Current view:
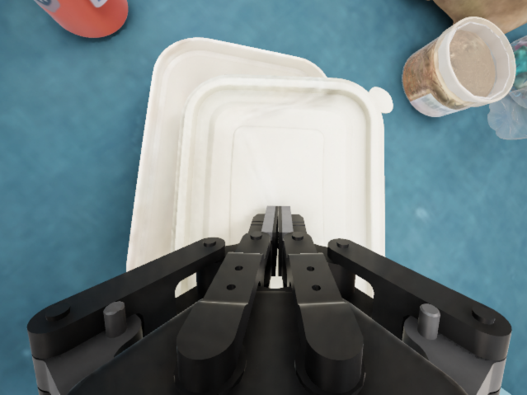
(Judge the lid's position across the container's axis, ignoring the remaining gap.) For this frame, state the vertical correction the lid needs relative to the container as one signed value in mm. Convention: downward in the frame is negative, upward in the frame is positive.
+29.8 mm
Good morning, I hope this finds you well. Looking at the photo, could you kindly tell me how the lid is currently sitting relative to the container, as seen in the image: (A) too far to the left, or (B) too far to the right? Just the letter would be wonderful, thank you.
B
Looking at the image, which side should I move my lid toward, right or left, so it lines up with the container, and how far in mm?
Left, 22.8 mm
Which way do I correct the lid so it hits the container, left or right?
left
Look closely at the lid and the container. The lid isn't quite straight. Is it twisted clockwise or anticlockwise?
anticlockwise
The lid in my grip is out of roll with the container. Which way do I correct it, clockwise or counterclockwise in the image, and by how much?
Clockwise, by 2°.
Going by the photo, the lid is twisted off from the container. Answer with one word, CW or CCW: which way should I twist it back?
CW
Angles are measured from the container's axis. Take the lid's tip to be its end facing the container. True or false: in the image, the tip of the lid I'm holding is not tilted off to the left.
True
